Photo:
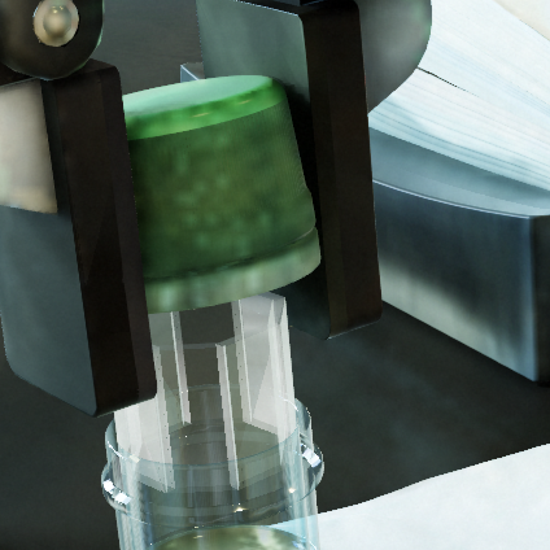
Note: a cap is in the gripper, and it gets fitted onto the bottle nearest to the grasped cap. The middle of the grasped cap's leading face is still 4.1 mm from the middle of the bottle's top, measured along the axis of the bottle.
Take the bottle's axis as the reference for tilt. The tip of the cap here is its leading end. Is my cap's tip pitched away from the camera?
No.
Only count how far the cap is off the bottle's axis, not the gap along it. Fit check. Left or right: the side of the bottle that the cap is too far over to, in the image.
Right
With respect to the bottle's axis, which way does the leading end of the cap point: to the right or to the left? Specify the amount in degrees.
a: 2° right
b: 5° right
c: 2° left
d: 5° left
b
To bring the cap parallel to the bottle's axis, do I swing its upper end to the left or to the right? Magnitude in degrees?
Right, 5°
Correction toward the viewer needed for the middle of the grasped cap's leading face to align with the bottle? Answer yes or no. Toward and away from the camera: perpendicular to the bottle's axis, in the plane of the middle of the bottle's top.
No
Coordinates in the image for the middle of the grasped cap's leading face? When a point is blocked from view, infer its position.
[205, 282]
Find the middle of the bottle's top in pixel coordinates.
[195, 315]
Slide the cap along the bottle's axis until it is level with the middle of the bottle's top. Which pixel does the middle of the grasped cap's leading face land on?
[209, 317]
